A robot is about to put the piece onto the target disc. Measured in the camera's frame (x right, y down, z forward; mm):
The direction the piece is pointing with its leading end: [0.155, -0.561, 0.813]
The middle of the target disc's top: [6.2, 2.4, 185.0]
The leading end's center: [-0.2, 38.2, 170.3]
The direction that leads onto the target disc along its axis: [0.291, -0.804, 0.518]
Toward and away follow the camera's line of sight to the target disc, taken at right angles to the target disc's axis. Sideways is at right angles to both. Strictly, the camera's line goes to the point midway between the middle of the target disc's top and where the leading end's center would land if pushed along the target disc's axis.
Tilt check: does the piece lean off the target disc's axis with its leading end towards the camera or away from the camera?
away
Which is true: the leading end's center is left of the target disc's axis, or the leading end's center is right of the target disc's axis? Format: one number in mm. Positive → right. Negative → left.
5.8
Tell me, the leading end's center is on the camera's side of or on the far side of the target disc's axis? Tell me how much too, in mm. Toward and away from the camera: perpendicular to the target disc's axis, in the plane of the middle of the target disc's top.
far side, 6.3 mm
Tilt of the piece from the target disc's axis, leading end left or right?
left
